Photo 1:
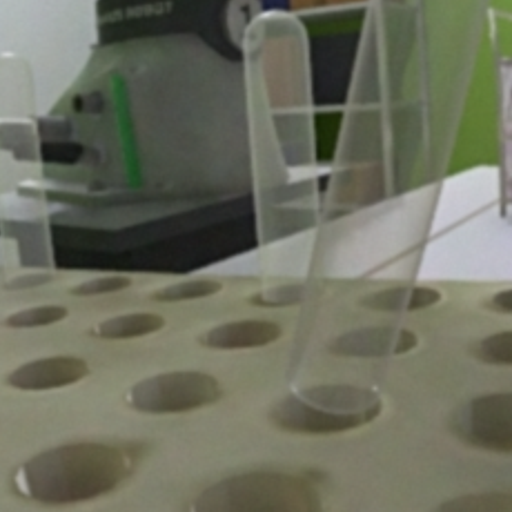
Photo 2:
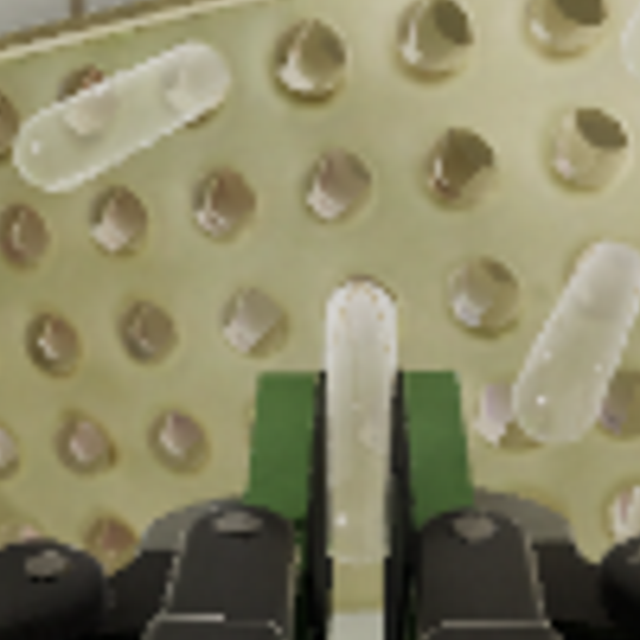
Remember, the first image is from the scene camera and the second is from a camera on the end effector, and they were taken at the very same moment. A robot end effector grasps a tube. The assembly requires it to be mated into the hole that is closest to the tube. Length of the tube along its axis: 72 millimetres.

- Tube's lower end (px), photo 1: [332, 386]
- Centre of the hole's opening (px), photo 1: [331, 406]
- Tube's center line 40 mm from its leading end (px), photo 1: [419, 39]
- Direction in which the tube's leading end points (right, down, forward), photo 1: [-0.20, 0.92, 0.34]
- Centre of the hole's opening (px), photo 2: [363, 308]
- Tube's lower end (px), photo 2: [360, 313]
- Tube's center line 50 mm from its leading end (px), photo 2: [358, 456]
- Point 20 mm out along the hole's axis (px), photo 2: [323, 354]
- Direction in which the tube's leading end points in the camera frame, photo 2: [0.03, -0.34, 0.94]
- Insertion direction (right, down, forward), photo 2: [0.34, -0.33, 0.88]
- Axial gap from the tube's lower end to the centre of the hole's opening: 2.7 mm
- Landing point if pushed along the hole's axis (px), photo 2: [365, 308]
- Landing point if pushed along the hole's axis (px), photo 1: [333, 406]

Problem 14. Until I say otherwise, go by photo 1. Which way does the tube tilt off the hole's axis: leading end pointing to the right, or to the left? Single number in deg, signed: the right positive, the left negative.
-15

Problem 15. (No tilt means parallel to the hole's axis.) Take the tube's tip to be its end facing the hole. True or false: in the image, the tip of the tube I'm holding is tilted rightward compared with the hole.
False

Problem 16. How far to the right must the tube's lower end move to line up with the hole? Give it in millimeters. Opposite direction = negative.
-0.3

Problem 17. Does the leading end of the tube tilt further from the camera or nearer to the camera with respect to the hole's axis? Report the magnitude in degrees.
Further, 10°

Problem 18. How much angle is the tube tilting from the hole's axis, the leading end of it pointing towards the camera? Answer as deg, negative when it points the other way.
-10

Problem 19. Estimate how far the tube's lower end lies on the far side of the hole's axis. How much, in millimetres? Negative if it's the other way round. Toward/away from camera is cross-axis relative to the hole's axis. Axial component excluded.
-0.1
